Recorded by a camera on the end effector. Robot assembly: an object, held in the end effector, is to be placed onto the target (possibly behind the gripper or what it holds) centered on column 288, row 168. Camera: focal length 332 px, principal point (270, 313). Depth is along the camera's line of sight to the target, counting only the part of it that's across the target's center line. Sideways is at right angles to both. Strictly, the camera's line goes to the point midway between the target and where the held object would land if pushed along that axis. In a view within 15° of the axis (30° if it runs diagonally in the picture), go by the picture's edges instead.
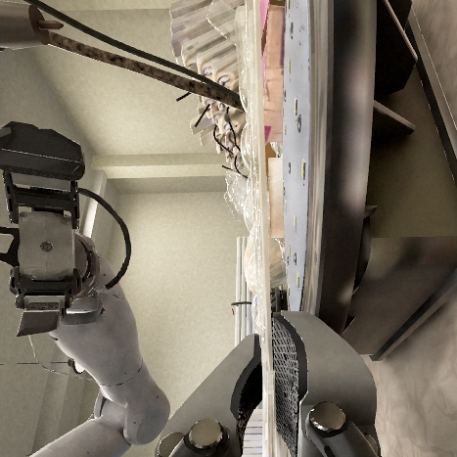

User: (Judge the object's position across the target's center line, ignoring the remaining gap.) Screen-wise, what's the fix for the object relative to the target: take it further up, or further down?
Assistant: Take it further up on the screen.
